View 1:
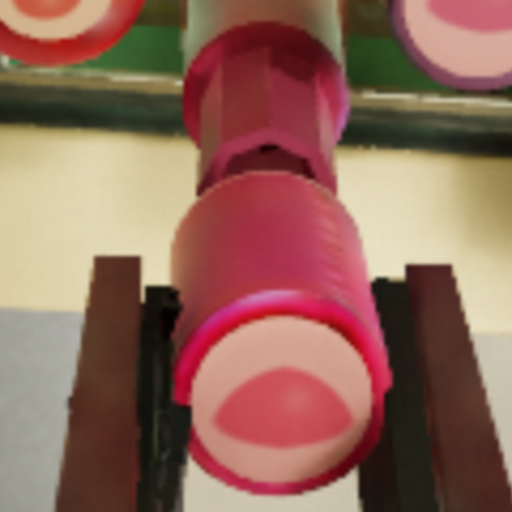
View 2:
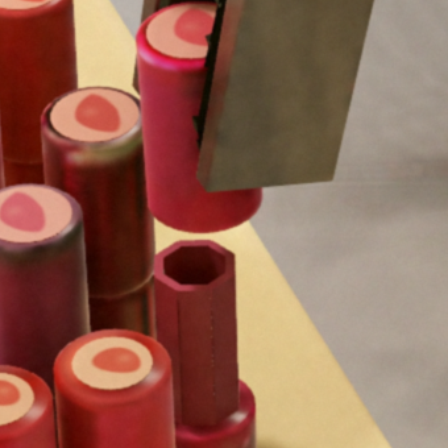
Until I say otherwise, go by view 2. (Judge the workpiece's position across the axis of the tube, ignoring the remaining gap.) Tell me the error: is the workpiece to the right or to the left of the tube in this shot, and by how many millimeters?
To the right, 2 millimeters

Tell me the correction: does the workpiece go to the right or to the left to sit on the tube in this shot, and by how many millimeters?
To the left, 2 millimeters

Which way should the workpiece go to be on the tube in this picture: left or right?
left
